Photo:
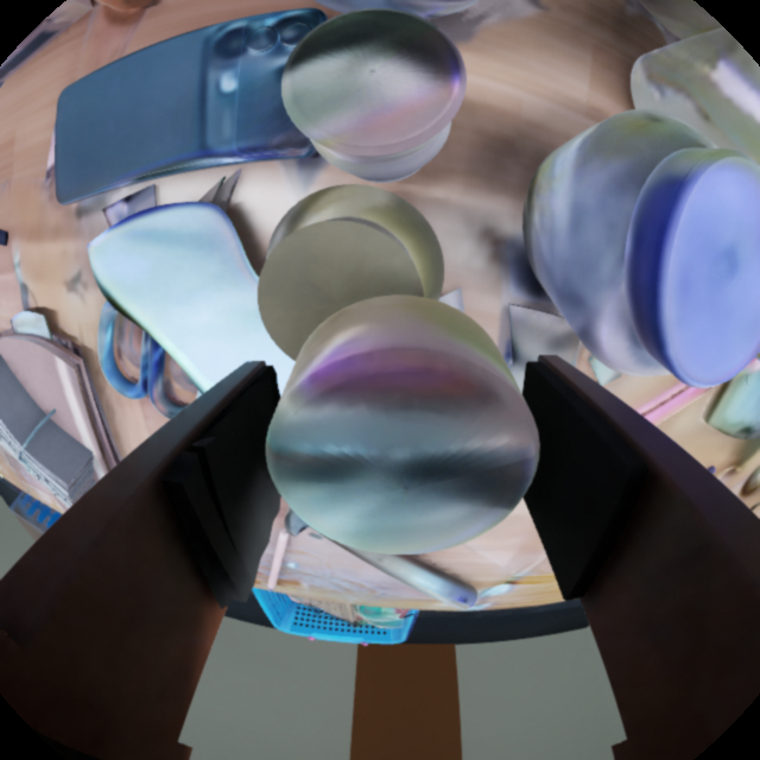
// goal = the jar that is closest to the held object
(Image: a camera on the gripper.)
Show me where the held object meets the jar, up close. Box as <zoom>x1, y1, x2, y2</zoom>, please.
<zoom>110, 110, 550, 550</zoom>
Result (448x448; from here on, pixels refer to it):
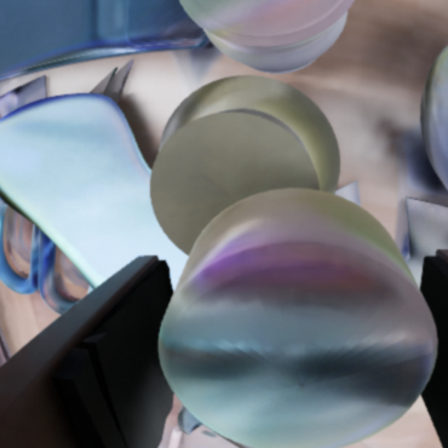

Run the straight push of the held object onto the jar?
Not yet. Move the held object 16.6 mm left and 16.0 mm to the near side. Then slide it straight on.
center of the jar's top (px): [232, 196]
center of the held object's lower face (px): [296, 301]
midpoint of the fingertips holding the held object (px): [298, 317]
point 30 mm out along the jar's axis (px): [203, 260]
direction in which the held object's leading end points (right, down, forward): [0.03, -0.53, 0.85]
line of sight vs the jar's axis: 19°
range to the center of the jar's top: 7.7 cm
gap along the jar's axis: 13.5 mm
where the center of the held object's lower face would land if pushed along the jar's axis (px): [295, 269]
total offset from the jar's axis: 23.0 mm
